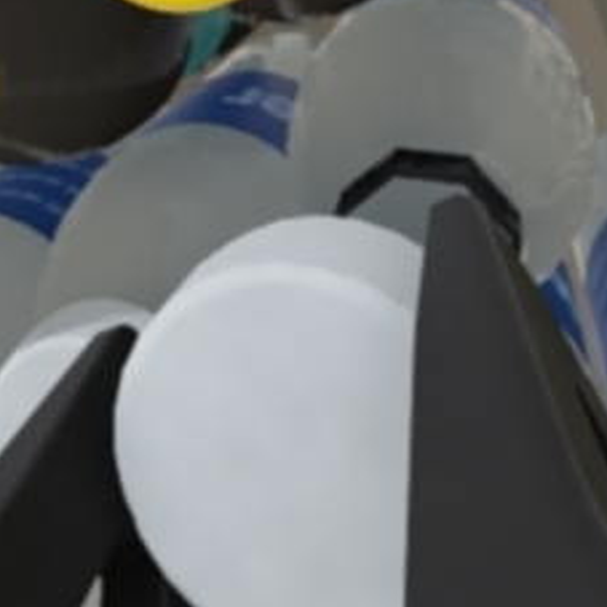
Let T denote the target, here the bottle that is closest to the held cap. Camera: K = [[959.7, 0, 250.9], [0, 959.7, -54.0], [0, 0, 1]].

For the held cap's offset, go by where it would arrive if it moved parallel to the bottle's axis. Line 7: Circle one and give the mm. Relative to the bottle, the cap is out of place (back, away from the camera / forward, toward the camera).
Forward, toward the camera, 6.3 mm
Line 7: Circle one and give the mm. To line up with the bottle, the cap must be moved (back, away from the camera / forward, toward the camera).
Back, away from the camera, 6.3 mm
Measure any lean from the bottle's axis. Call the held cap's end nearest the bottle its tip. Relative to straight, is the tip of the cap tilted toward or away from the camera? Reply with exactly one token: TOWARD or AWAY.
AWAY
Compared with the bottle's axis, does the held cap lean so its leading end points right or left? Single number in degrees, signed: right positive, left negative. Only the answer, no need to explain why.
6
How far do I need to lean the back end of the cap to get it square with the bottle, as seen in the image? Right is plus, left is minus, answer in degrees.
6°
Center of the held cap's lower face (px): [337, 394]
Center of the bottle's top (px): [423, 260]
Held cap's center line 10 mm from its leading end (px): [304, 460]
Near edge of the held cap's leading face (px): [369, 220]
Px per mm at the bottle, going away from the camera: 7.5
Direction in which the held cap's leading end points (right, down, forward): [0.32, -0.04, 0.95]
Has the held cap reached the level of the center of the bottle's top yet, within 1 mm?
No
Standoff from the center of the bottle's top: 43.9 mm
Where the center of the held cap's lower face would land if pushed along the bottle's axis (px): [385, 202]
